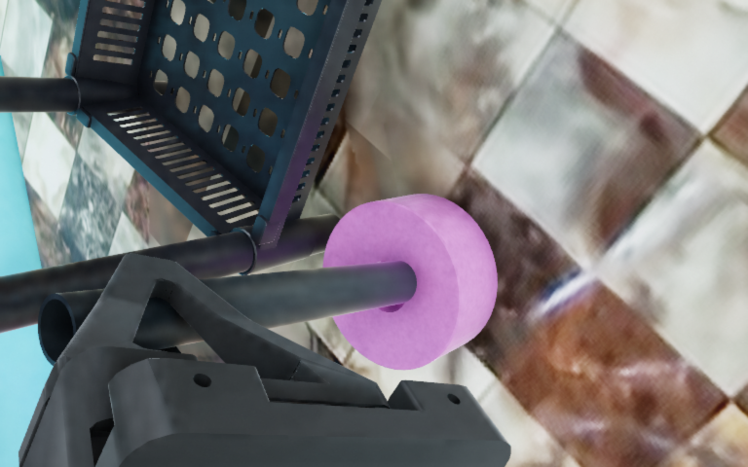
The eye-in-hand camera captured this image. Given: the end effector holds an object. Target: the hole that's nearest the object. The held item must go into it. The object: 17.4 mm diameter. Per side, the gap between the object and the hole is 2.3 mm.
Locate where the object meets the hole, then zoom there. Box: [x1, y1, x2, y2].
[290, 150, 520, 380]
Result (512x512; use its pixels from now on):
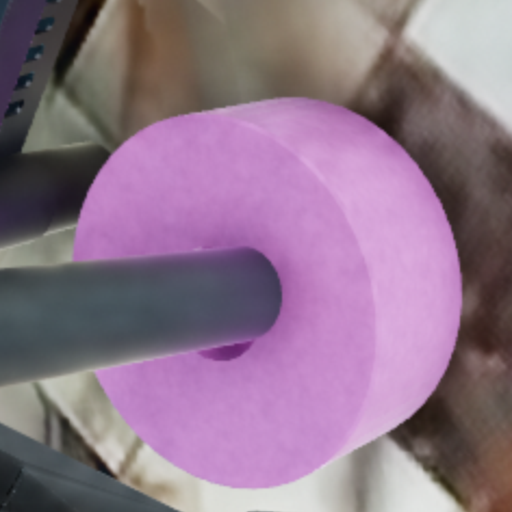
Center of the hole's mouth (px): (212, 304)
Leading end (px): (241, 293)
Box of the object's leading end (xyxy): [202, 245, 282, 341]
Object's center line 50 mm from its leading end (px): (59, 319)
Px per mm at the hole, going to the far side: 4.1
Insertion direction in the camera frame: [0.61, -0.15, 0.78]
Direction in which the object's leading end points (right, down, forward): [0.60, -0.02, 0.80]
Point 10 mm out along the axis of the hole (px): (180, 315)
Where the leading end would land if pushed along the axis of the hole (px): (254, 288)
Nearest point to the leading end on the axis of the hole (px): (200, 308)
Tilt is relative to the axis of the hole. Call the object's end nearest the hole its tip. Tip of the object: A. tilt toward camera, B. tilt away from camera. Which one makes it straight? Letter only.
A
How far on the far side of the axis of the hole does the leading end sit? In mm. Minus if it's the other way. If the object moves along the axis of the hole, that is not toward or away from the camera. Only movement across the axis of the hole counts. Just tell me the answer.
-10.6
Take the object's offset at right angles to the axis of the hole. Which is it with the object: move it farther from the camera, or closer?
Move it farther from the camera, 10.6 mm.
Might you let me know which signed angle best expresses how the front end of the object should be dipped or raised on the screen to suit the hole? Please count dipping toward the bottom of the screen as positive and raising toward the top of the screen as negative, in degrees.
-6°
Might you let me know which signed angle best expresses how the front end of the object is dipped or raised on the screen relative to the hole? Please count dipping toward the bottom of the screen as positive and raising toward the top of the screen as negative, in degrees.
+6°
